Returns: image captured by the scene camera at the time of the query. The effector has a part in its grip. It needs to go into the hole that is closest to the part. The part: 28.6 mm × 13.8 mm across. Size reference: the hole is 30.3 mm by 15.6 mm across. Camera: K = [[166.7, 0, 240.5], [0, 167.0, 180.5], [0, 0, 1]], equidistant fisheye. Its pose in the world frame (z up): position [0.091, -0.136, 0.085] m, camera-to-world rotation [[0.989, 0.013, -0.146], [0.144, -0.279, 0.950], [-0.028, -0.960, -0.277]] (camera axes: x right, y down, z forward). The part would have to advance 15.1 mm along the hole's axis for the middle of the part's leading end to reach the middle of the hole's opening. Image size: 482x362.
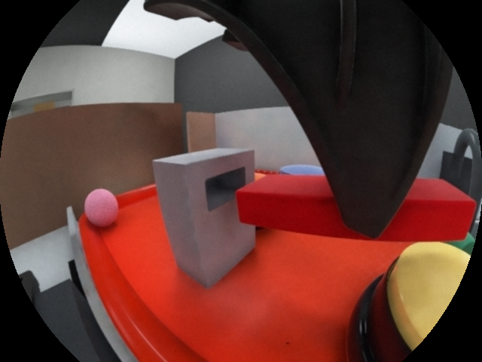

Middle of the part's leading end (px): (254, 195)
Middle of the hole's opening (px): (228, 187)
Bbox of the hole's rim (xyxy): [204, 166, 245, 212]
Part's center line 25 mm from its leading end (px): (309, 200)
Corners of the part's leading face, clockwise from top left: (233, 190), (266, 173), (268, 199), (238, 223)
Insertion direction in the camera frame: [-0.81, -0.14, 0.57]
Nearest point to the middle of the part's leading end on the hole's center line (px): (254, 192)
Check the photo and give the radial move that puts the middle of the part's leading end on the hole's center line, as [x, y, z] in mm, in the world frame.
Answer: [0.0, 0.1, 1.6]
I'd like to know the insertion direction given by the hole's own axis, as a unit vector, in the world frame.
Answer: [-0.89, 0.46, 0.00]
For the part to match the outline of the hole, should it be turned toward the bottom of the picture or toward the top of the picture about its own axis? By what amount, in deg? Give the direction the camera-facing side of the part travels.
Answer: 0 degrees
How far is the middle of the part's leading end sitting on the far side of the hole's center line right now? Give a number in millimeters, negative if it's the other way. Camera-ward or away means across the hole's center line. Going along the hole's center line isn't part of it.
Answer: +0.5
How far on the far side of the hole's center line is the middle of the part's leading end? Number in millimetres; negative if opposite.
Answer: +0.5
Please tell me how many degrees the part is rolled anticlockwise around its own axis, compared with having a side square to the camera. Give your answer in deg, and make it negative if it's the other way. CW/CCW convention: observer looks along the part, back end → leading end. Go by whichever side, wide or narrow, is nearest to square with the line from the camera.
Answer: +22
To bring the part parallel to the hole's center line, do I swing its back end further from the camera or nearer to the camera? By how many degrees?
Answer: 1 degree further
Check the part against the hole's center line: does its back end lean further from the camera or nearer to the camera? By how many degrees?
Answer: 1 degree nearer
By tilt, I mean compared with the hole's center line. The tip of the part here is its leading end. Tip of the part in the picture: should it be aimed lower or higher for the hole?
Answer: higher
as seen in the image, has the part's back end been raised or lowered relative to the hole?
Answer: it's been raised.
